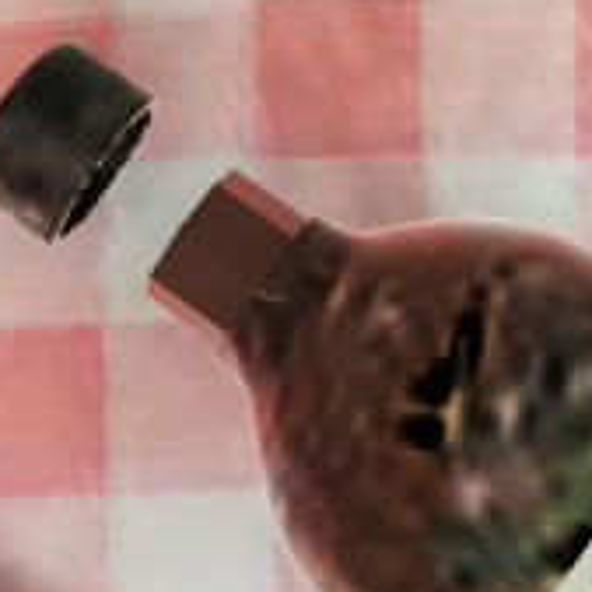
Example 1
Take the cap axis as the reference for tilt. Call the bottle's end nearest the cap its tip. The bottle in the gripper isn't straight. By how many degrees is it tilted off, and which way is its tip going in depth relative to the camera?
7°, tip away from the camera

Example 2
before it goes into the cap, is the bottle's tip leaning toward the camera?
no

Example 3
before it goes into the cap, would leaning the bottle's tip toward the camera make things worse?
no
